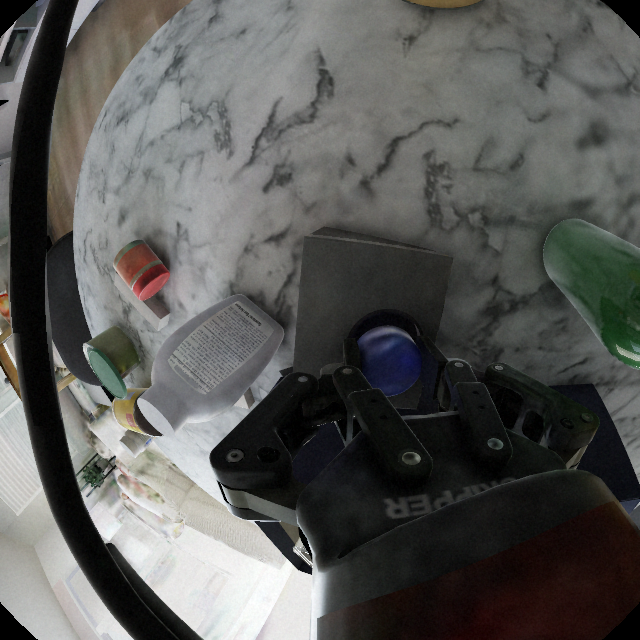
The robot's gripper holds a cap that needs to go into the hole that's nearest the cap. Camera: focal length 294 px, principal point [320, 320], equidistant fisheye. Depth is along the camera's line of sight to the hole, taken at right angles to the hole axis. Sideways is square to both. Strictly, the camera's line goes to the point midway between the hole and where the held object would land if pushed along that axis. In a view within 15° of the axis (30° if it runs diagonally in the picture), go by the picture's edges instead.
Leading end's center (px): [383, 355]
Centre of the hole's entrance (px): [385, 347]
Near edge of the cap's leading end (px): [374, 327]
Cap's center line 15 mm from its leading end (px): [388, 368]
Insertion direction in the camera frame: [0.06, -0.32, 0.95]
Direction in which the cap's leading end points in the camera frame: [0.02, -0.37, 0.93]
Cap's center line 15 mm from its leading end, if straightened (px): [387, 367]
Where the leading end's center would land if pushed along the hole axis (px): [383, 353]
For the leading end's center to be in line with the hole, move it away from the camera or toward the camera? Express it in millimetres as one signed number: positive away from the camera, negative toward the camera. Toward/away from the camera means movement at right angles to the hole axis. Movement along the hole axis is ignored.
-3.1
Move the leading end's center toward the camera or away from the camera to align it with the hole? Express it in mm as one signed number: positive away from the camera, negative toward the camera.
-3.1
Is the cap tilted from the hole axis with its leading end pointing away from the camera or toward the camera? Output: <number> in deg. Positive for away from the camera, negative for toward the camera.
-4.0
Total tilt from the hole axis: 4.1 deg
